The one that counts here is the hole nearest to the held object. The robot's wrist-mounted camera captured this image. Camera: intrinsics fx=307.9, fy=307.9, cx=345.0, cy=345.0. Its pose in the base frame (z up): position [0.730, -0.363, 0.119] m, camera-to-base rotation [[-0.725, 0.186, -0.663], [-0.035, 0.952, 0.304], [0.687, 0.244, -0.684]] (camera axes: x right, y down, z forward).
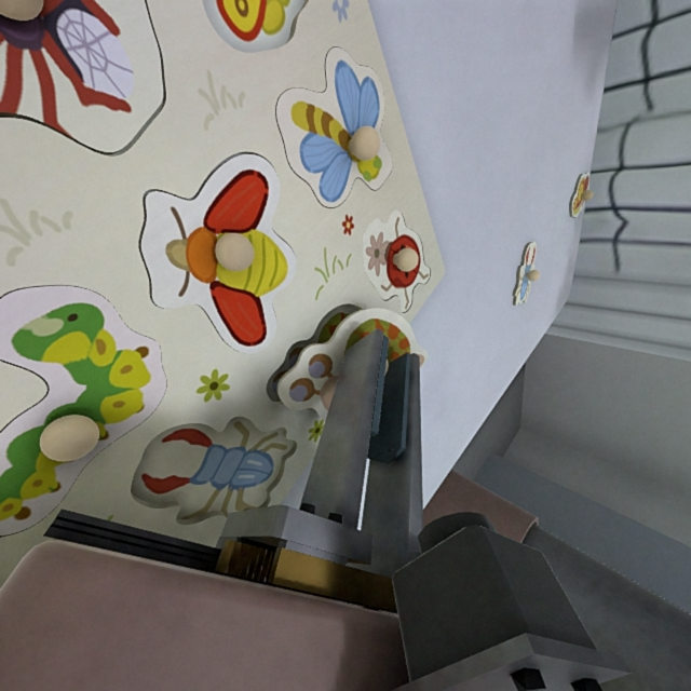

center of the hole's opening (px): (331, 362)
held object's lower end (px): (355, 370)
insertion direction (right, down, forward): [-0.69, -0.24, 0.68]
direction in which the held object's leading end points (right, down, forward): [-0.34, -0.15, 0.93]
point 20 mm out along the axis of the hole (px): (358, 374)
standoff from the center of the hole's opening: 17.8 mm
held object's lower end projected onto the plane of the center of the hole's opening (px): (331, 360)
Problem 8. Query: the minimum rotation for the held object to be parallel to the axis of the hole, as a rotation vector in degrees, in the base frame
[-9, -23, 0]
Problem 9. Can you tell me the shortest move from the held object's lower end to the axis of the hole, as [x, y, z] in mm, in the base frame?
[0.2, 1.3, 0.0]
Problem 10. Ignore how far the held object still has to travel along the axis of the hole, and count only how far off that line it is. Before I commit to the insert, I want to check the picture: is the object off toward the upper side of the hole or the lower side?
It's off toward the upper side in the picture.
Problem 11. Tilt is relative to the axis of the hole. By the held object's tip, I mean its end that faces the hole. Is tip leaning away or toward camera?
away
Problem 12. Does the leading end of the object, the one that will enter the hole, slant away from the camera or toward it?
away
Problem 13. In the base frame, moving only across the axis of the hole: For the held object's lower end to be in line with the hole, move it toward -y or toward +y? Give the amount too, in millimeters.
1.3 mm +y
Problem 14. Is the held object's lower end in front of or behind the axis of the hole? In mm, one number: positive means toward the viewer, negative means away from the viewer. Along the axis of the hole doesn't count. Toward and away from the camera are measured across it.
0.5
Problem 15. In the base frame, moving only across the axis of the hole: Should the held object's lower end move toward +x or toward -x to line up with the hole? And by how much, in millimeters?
0.2 mm +x
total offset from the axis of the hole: 1.3 mm
